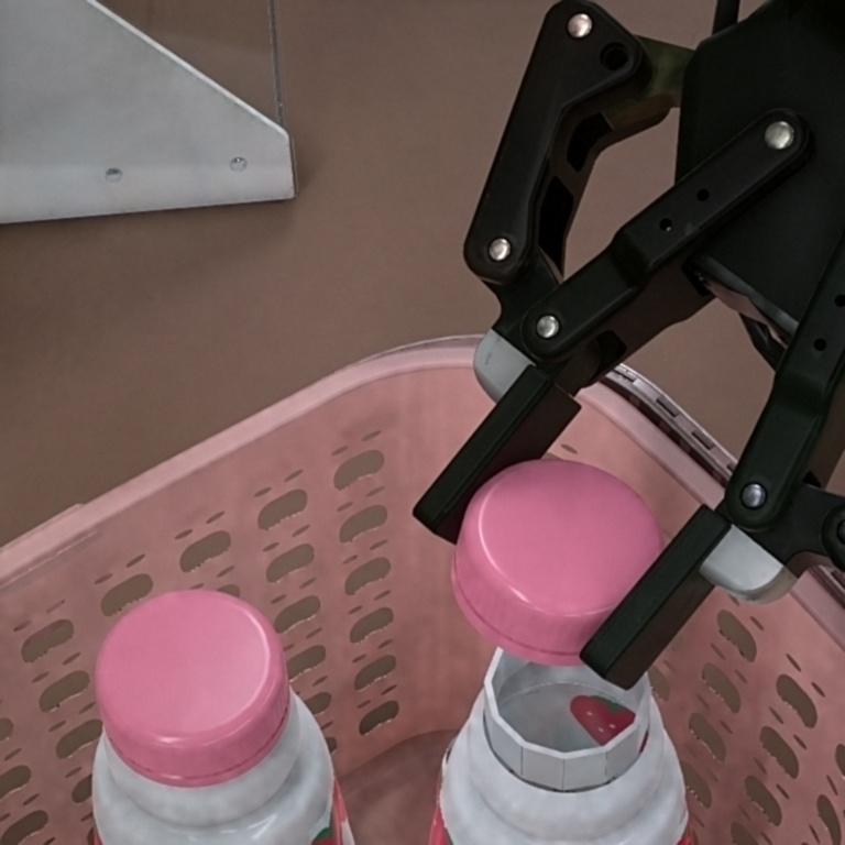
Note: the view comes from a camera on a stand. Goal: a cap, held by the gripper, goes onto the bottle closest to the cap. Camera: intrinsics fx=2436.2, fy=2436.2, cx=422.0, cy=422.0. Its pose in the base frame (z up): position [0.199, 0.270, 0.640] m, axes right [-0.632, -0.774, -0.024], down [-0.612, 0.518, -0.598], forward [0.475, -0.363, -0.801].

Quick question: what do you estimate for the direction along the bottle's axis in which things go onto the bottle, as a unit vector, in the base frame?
[0.00, 0.00, -1.00]
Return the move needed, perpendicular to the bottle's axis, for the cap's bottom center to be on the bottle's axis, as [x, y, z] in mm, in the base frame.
[-6.0, 0.0, 0.0]
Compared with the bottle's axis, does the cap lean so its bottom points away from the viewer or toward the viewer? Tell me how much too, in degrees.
Toward, 5 degrees
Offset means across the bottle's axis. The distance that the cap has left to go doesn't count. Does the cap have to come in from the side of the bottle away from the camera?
Yes
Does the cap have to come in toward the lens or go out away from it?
in
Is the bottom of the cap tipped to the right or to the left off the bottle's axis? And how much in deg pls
Left, 9 degrees
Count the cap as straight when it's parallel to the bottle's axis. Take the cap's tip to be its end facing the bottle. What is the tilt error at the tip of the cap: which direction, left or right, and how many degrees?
Left, 9°
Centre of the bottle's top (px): (567, 685)
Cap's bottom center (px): (551, 582)
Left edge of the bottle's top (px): (484, 681)
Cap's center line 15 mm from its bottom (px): (565, 535)
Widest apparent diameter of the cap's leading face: 203 px
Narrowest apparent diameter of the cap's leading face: 157 px
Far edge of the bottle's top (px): (570, 615)
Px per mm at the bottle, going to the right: 4.8
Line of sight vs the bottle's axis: 31 degrees
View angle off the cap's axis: 39 degrees
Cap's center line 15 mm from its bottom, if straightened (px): (553, 540)
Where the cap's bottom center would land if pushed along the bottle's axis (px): (548, 666)
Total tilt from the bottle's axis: 11 degrees
